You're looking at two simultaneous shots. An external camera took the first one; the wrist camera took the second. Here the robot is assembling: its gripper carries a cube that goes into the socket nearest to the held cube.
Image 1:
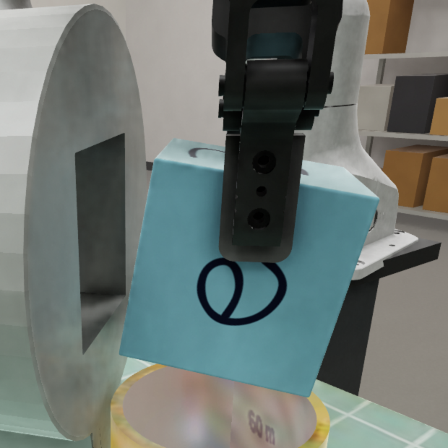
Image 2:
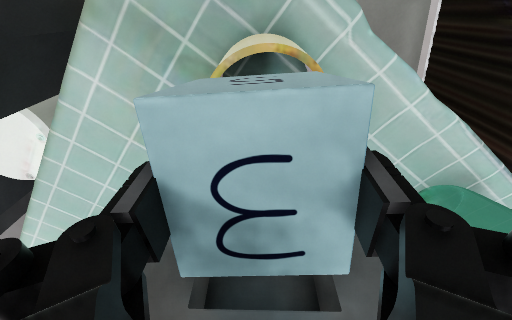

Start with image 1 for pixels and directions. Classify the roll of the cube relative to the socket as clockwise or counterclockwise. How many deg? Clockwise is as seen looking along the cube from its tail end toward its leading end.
Clockwise, 1°
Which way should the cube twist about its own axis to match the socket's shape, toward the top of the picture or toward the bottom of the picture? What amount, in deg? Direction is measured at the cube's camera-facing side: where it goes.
Down, 1°
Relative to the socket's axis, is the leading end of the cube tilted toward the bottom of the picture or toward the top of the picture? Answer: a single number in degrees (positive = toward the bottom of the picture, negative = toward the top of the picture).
-8
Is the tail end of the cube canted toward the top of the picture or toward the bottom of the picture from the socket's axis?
Down
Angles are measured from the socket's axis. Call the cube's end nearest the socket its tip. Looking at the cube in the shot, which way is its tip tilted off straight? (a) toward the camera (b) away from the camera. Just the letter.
a
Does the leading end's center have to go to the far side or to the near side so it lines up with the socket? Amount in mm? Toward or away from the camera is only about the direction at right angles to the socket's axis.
Near side, 0.6 mm
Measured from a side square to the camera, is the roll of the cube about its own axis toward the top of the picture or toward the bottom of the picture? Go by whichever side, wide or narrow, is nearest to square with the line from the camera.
Down
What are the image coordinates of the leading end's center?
[146, 240]
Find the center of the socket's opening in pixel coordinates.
[105, 237]
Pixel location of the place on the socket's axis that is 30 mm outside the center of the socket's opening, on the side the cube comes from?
[181, 241]
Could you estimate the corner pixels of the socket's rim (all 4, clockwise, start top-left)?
[74, 153], [124, 132], [125, 295], [82, 355]
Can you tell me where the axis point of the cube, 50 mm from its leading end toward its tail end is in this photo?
[277, 266]
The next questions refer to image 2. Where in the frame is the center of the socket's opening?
[263, 239]
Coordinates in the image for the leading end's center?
[263, 218]
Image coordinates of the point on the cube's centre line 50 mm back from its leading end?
[257, 125]
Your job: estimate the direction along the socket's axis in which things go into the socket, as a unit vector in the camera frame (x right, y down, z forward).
[-0.01, 0.83, 0.55]
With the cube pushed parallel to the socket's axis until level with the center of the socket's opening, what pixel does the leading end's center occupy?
[262, 239]
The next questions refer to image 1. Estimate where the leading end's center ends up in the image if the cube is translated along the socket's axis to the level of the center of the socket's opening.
[105, 238]
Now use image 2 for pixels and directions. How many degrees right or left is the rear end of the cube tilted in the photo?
5° left.
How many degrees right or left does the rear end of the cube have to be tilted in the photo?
5° right.
